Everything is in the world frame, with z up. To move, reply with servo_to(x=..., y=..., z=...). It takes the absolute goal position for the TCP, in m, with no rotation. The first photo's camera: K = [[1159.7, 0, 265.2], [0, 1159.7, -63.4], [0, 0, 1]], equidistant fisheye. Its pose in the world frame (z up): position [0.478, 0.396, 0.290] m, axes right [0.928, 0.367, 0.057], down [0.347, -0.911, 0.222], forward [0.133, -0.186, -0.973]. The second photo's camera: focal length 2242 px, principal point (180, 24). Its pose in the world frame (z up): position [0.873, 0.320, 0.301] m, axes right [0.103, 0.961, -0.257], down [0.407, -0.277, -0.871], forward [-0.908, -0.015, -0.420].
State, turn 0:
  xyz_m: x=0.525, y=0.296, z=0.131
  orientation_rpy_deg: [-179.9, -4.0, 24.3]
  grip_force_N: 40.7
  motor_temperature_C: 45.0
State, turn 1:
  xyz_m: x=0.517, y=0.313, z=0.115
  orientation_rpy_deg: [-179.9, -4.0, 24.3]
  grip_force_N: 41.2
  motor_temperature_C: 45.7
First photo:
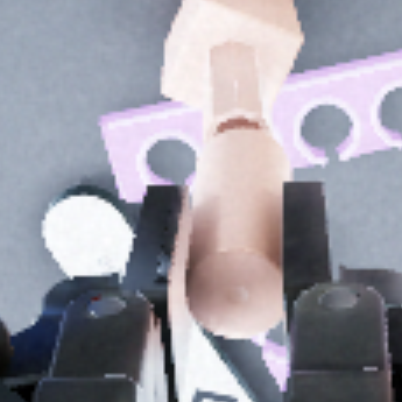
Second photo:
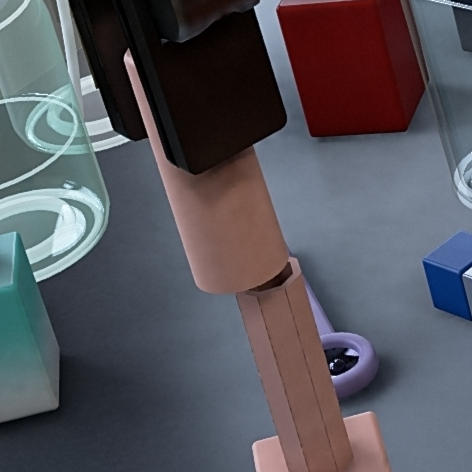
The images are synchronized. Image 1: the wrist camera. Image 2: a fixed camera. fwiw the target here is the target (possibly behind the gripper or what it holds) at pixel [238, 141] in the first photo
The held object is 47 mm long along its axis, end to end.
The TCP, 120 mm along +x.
servo_to(x=0.637, y=0.313, z=0.115)
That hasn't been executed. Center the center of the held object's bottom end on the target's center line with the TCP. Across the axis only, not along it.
servo_to(x=0.515, y=0.317, z=0.115)
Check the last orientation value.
[-179.9, -4.0, 24.3]
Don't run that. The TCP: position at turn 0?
x=0.525, y=0.296, z=0.131
